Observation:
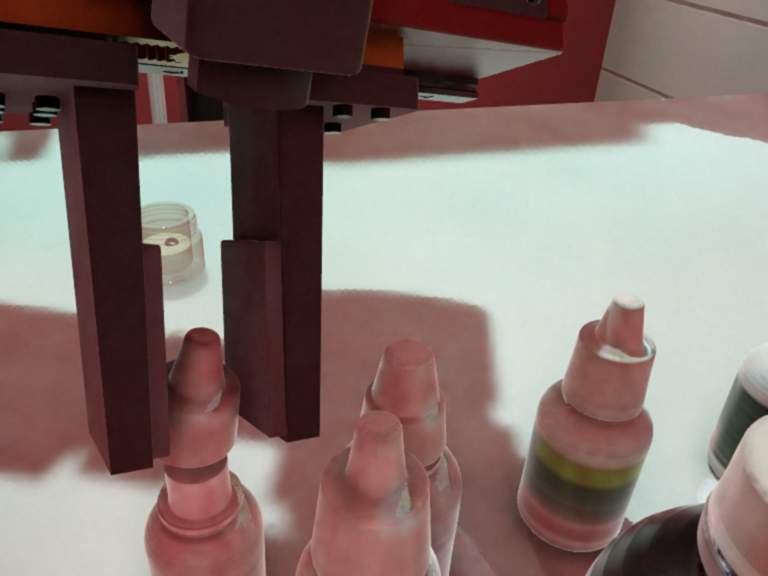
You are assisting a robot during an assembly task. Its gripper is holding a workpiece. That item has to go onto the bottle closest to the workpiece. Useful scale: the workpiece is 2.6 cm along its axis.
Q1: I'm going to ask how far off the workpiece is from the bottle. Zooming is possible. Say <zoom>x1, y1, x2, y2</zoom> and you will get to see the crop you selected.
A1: <zoom>100, 250, 350, 500</zoom>
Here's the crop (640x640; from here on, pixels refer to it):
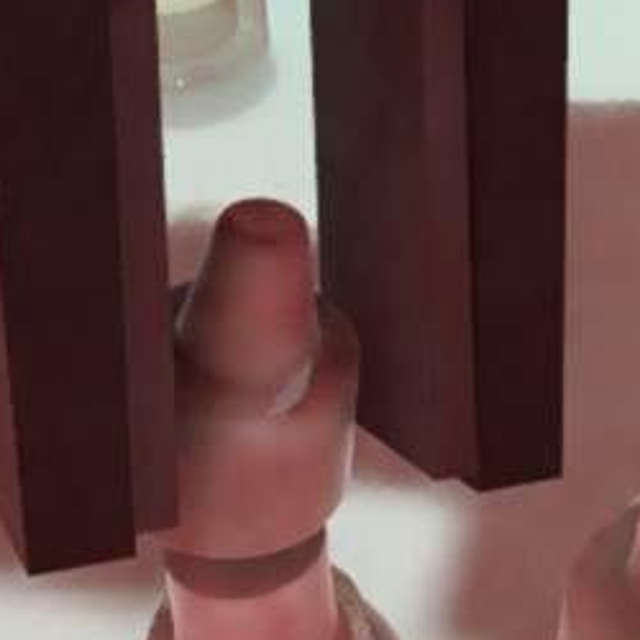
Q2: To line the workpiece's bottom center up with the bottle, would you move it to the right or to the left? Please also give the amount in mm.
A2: 0.6 mm right
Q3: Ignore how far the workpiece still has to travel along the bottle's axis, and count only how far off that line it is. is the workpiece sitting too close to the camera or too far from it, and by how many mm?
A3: too far from the camera, 2.2 mm
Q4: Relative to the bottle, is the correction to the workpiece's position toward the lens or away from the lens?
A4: Toward the lens
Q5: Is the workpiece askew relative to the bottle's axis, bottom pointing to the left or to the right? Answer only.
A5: Left
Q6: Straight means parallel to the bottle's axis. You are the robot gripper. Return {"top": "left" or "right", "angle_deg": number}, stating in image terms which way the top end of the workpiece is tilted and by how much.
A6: {"top": "right", "angle_deg": 11}
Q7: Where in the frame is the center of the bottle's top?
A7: (245, 539)
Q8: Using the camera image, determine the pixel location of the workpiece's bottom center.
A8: (229, 472)
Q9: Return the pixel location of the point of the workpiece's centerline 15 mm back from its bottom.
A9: (248, 331)
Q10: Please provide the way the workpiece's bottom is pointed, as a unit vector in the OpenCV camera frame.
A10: [-0.24, 0.83, 0.51]
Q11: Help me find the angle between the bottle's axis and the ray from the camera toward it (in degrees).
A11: 45
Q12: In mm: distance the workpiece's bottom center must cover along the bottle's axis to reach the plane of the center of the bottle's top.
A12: 5.5 mm
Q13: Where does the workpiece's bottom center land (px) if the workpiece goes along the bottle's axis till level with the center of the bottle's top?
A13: (235, 521)
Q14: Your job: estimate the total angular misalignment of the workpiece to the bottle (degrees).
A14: 11
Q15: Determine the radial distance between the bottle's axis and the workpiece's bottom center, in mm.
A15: 2.2
